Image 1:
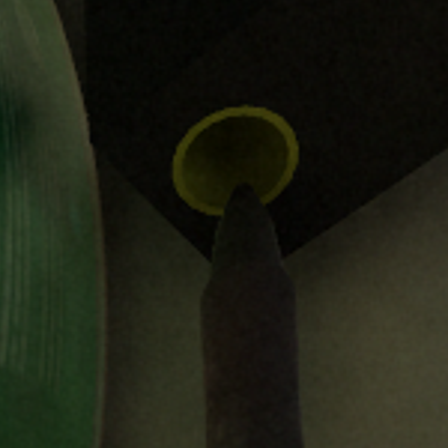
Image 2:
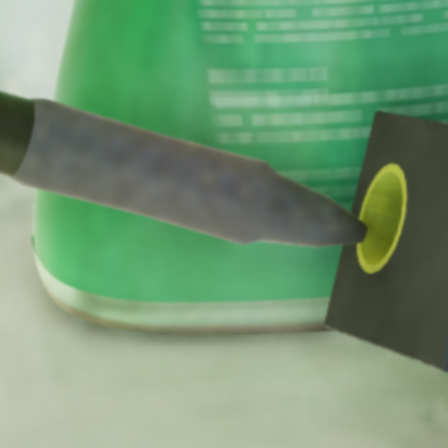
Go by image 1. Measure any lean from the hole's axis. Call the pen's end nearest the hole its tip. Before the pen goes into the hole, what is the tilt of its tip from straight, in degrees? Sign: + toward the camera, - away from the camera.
-2°

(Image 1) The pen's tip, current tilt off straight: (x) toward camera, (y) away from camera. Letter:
y

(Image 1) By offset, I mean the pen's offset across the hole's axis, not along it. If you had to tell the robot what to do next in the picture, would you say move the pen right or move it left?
I'd say move it left.

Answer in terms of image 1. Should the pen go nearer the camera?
Yes

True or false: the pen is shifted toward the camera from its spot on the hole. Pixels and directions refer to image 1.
False

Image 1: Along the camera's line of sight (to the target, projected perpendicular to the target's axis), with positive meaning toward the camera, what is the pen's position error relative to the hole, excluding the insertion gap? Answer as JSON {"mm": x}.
{"mm": -2.4}
